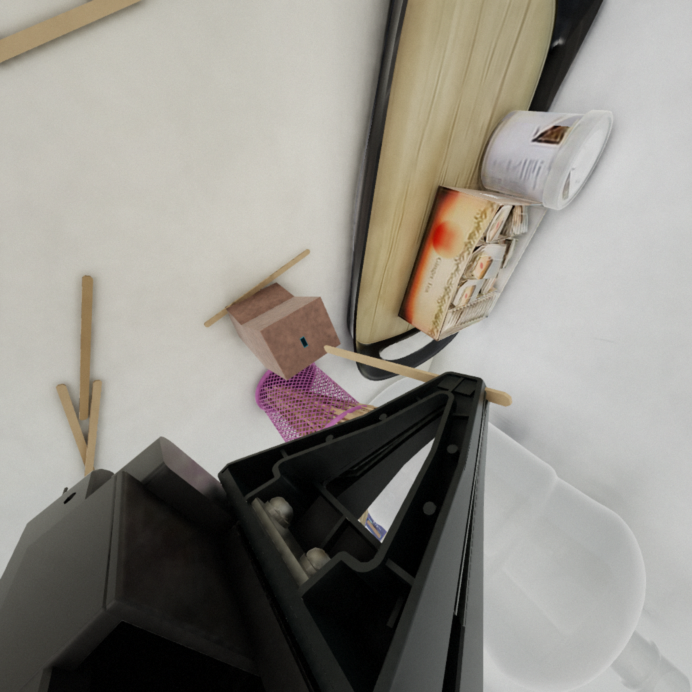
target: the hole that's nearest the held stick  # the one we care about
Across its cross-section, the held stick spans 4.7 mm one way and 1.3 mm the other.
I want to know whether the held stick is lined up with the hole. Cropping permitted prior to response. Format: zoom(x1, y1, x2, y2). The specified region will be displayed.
zoom(260, 300, 360, 400)
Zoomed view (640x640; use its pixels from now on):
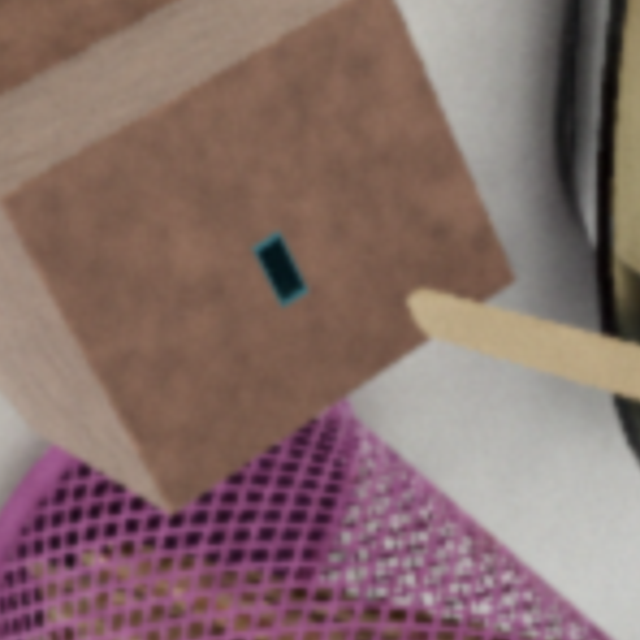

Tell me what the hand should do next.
It's lined up and straight, so push it straight in.

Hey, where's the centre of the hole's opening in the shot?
(280, 269)

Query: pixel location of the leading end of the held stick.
(417, 310)

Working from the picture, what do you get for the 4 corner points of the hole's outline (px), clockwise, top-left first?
(257, 251), (279, 237), (304, 287), (282, 301)

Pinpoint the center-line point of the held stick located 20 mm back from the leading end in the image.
(536, 343)

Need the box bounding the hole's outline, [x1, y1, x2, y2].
[257, 237, 304, 301]

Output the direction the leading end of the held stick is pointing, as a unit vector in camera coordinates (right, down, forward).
[-0.57, -0.14, 0.81]

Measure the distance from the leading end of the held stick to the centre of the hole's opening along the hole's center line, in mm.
30

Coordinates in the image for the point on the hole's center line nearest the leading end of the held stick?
(420, 311)

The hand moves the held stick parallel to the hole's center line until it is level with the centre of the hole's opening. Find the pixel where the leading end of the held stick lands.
(278, 268)
